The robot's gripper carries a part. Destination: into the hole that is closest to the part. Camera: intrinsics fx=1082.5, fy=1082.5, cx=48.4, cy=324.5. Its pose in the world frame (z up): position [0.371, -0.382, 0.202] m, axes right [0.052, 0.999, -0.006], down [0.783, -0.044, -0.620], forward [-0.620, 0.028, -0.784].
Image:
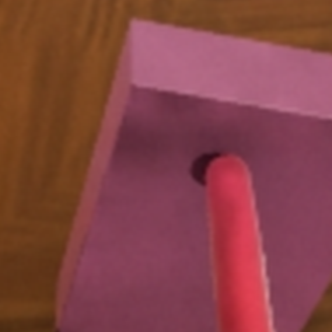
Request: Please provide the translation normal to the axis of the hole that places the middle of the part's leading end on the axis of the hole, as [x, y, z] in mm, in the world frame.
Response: [-0.1, -1.0, -9.9]

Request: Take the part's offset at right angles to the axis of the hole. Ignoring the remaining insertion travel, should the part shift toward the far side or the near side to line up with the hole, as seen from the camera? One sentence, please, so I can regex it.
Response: It should shift toward the far side.

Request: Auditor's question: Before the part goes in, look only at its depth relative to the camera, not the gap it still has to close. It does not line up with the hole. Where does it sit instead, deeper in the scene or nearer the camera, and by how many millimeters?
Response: Nearer the camera, 9.6 mm

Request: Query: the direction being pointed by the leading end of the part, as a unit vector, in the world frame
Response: [-0.99, 0.09, -0.08]

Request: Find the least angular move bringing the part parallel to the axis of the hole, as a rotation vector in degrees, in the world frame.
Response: [0, 4, -1]

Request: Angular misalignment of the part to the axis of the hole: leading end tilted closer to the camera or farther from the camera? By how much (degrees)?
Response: Farther, 4°

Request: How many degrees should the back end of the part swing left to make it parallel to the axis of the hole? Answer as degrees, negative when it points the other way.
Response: +1

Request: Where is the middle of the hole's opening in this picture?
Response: (213, 169)

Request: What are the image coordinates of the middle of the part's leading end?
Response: (226, 166)

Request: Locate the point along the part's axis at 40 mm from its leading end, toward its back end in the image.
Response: (242, 306)

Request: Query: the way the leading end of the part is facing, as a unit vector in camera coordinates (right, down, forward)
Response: [0.04, -0.73, 0.68]

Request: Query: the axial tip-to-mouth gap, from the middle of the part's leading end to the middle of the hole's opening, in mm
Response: 9.5 mm

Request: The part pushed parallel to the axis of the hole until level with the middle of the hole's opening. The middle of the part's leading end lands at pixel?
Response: (224, 135)
